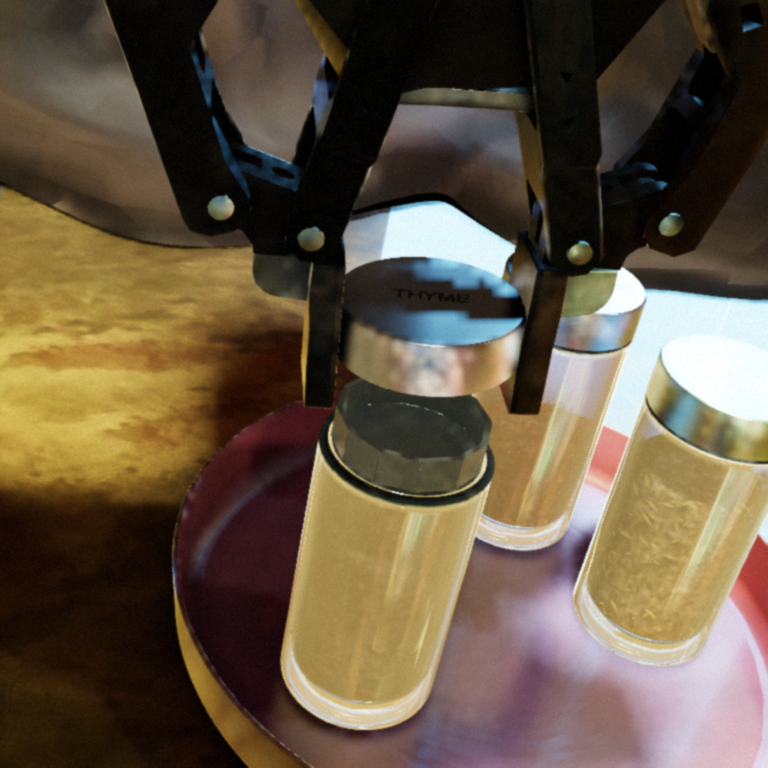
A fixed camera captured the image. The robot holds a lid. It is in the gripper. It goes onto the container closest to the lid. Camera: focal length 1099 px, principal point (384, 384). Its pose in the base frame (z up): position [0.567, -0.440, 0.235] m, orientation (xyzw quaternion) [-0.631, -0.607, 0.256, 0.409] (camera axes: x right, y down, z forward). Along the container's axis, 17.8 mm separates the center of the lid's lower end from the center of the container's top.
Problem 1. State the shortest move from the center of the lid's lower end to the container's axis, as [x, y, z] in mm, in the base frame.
[1.6, 0.7, 0.0]
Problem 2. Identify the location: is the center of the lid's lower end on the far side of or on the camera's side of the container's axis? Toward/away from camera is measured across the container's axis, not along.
far side
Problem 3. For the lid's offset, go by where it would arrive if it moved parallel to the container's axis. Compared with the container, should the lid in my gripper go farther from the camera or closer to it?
It should go closer to the camera.
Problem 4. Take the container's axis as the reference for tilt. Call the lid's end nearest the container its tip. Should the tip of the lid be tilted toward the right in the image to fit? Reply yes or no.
no
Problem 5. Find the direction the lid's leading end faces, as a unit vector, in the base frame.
[0.03, 0.09, -1.00]
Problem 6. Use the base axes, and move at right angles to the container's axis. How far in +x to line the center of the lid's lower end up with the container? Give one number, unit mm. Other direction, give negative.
1.6
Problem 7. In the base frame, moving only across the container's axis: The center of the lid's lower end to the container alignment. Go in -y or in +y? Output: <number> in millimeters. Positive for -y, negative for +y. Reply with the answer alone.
-0.7
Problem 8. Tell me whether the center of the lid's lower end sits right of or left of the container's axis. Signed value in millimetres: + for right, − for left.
-1.1
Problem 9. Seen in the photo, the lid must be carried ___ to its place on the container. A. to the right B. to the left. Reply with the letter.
A
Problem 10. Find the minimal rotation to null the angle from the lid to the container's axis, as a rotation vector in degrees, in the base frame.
[-5, 2, 0]
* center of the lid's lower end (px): (425, 346)
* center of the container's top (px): (414, 413)
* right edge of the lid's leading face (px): (519, 359)
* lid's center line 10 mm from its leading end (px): (430, 307)
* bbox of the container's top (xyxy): [337, 370, 491, 462]
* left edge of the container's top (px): (337, 395)
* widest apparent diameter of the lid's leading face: 190 px
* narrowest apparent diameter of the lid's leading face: 94 px
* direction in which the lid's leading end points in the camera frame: [-0.08, 0.85, 0.53]
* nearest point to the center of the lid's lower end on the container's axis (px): (429, 350)
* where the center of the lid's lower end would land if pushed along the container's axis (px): (411, 409)
